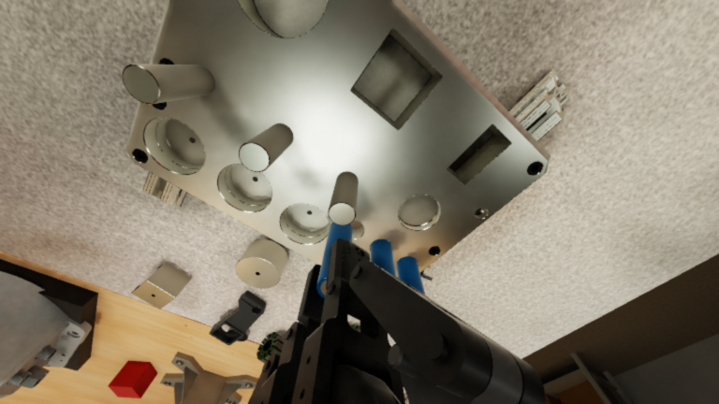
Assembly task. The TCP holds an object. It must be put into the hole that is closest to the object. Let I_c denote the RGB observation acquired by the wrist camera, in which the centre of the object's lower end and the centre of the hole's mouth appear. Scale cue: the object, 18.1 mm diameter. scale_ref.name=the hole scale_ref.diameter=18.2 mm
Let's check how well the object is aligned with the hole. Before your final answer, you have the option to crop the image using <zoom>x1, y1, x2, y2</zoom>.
<zoom>290, 170, 390, 270</zoom>
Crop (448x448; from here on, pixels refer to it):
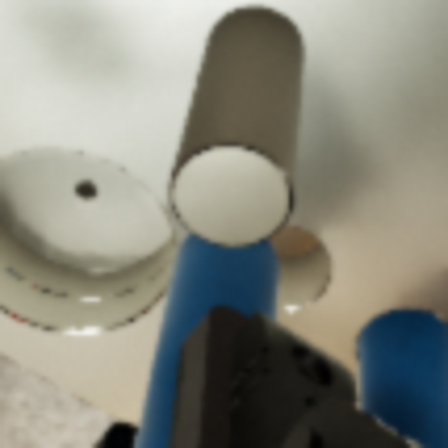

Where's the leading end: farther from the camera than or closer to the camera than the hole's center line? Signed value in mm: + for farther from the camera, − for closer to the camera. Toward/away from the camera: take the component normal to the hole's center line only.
-1.8

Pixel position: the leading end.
(227, 264)

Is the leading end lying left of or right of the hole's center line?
left

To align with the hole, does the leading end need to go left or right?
right

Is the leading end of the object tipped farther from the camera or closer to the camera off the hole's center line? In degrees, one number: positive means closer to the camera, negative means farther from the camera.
-6

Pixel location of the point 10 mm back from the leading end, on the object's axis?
(223, 294)

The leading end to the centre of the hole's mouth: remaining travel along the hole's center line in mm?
3.1 mm

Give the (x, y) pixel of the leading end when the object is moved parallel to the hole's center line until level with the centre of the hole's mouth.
(229, 254)

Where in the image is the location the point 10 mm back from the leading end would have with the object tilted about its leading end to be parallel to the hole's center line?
(221, 299)

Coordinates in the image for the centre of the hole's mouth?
(278, 268)

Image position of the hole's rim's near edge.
(284, 225)

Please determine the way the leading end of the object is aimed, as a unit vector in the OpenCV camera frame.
[0.00, -0.40, 0.92]

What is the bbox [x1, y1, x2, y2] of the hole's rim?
[227, 225, 330, 309]

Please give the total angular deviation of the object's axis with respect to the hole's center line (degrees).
6
